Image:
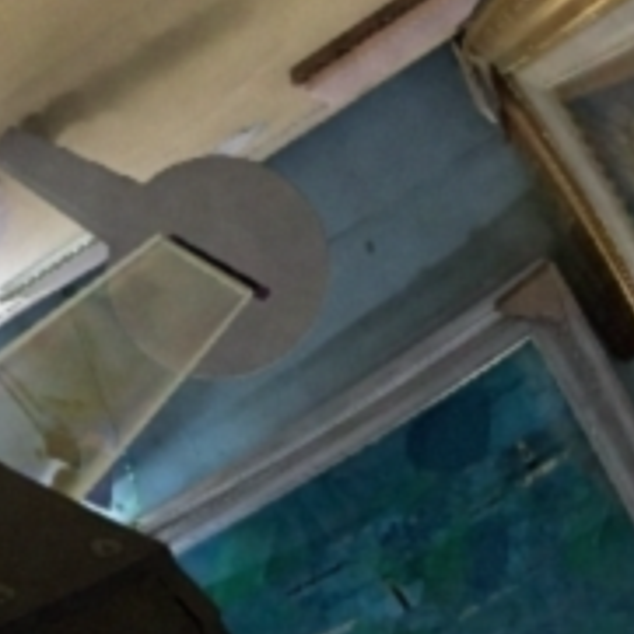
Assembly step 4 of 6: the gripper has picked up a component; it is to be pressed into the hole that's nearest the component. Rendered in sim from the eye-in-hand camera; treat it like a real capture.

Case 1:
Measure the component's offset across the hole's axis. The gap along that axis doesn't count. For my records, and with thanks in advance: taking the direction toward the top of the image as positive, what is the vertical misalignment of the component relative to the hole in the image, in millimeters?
+1.7 mm
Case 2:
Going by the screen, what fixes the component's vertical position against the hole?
Bring it lower
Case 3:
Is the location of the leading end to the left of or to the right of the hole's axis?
Left
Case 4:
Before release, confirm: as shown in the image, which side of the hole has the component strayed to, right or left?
Left
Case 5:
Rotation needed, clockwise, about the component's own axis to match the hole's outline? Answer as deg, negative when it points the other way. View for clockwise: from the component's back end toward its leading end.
-1
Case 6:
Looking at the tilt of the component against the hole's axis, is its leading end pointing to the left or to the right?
Right
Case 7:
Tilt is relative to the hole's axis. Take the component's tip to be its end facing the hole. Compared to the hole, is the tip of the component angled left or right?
Right.
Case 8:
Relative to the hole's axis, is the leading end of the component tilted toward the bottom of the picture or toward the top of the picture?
Up
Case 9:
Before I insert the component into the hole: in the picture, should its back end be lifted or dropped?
Lifted
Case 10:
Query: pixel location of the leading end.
(206,264)
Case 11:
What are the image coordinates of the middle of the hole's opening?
(218,267)
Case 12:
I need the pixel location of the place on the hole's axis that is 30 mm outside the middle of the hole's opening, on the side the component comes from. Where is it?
(215,271)
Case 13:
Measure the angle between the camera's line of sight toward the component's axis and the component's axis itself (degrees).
22
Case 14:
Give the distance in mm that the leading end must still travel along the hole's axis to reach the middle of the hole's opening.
Hard to tell from nearly end-on: about 27 to 53 mm. A side view would settle it.
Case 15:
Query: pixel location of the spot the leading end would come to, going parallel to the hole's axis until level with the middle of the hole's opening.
(210,262)
